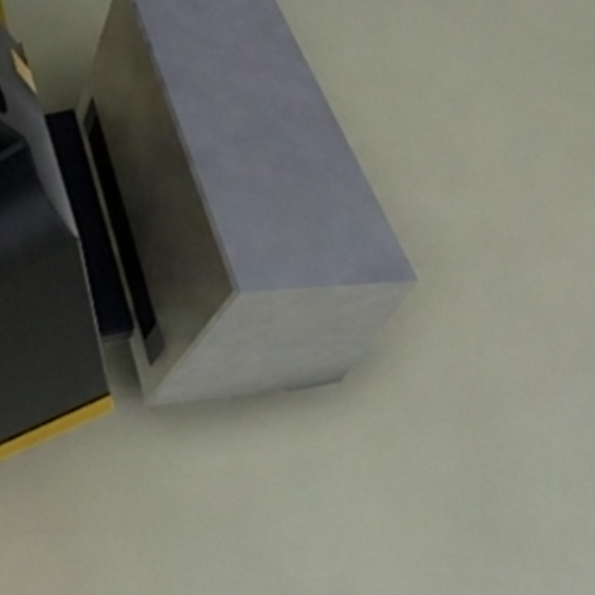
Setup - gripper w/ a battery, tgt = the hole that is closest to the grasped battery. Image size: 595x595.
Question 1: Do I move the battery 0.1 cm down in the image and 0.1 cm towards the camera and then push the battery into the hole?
Not yet. Tilt the battery's rear end 10.1° up in the image and 12.0° towards the camera, pivoting on its leading end. Turn it 7.4° counterclockwise, as seen from its rear end. Then make that move, and guide it straight in.

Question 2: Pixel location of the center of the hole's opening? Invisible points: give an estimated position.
(118, 220)

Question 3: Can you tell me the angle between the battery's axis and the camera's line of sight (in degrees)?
82.6

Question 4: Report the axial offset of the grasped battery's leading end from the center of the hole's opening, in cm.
0.3

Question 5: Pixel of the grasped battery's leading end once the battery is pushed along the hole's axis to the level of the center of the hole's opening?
(117, 217)

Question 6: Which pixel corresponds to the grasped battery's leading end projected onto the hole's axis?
(104, 220)

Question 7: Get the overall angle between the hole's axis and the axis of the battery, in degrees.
15.6
